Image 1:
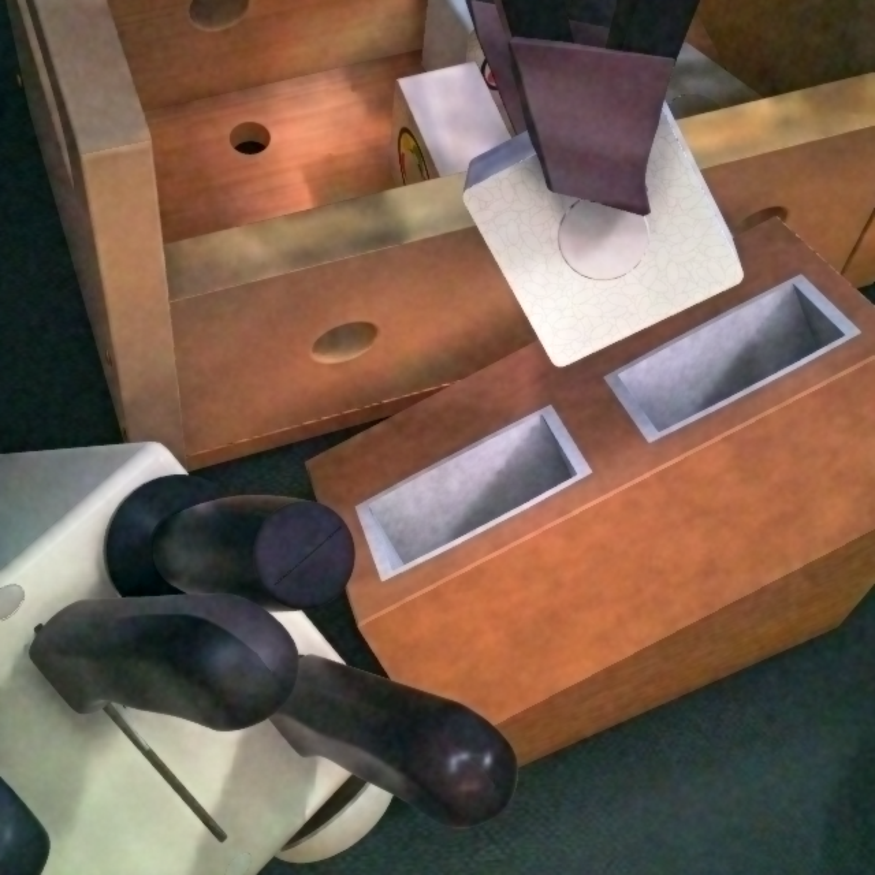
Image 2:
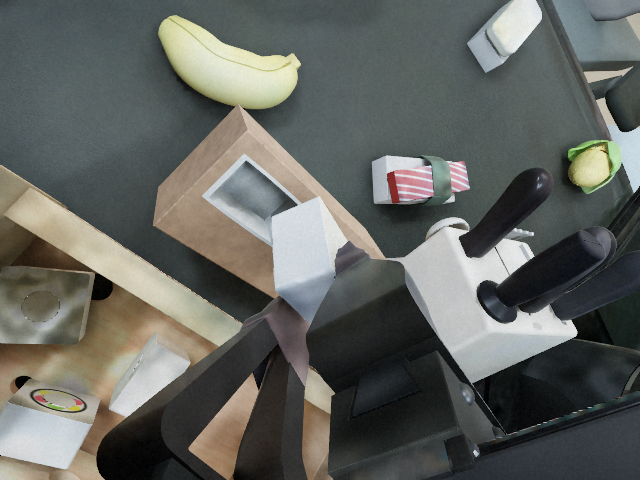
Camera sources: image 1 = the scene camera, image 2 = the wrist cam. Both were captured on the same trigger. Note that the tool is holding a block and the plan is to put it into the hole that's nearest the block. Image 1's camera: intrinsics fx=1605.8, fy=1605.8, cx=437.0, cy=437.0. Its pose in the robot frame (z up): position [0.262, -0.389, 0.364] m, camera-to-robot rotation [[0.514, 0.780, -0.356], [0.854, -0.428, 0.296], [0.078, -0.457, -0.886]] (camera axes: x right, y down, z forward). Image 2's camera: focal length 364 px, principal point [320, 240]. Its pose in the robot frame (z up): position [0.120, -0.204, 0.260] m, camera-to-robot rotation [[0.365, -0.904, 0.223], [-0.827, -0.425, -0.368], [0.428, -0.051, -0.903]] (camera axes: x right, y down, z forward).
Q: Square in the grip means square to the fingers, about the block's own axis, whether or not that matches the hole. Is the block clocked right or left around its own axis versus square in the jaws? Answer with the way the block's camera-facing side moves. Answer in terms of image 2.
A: right
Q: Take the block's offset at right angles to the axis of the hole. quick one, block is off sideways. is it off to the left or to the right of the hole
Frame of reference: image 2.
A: to the right
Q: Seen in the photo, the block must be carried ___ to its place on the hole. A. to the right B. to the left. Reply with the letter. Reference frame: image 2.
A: B
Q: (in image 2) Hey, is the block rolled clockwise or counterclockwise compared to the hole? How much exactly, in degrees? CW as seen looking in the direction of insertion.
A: 13.0° clockwise
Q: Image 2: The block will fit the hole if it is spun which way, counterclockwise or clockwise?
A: counterclockwise
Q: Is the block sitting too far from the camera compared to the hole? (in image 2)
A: Yes
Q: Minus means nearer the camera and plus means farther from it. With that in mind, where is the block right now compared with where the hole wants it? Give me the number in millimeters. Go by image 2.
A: +5.8 mm
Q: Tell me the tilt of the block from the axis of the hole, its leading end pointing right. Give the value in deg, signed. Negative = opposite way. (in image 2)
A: +11.3
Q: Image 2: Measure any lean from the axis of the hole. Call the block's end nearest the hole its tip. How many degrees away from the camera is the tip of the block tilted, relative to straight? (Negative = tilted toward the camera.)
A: -8.0°
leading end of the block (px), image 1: [647, 306]
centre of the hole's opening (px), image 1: [727, 355]
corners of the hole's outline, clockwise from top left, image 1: [616, 373], [792, 282], [846, 336], [659, 433]
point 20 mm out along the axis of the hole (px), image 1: [696, 276]
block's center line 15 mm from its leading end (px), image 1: [611, 236]
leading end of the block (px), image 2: [314, 232]
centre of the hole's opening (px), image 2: [259, 205]
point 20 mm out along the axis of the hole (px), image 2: [266, 227]
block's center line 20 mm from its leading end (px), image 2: [319, 268]
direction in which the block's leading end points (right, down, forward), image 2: [-0.12, -0.73, 0.68]
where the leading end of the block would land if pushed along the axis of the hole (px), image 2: [299, 201]
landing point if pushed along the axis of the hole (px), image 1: [695, 420]
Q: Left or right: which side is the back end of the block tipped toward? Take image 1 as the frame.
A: Left
